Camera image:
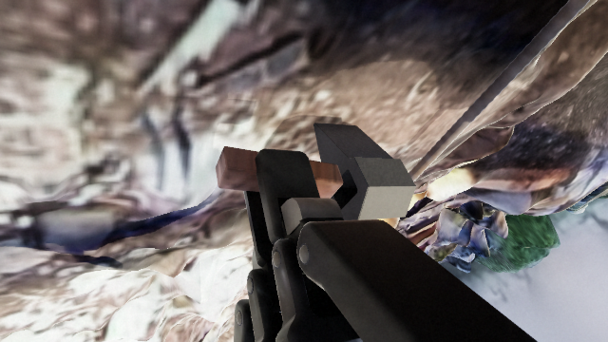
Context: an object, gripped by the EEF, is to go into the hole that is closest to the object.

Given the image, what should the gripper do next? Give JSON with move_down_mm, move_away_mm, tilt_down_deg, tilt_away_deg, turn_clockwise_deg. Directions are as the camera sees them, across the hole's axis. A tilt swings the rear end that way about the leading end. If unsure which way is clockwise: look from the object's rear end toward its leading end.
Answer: {"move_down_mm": 3.4, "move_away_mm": 21.3, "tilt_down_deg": 6, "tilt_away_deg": -4, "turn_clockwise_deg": -3}
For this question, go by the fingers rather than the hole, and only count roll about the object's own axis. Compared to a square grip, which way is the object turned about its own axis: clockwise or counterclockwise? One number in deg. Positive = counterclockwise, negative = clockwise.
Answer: 0
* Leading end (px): (334, 182)
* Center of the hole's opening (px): (343, 189)
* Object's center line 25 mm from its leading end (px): (284, 177)
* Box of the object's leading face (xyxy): [324, 164, 345, 200]
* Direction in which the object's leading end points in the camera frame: [0.87, 0.11, 0.47]
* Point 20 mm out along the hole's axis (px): (312, 190)
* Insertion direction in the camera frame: [0.84, 0.01, 0.54]
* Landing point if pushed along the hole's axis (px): (372, 182)
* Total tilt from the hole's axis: 7°
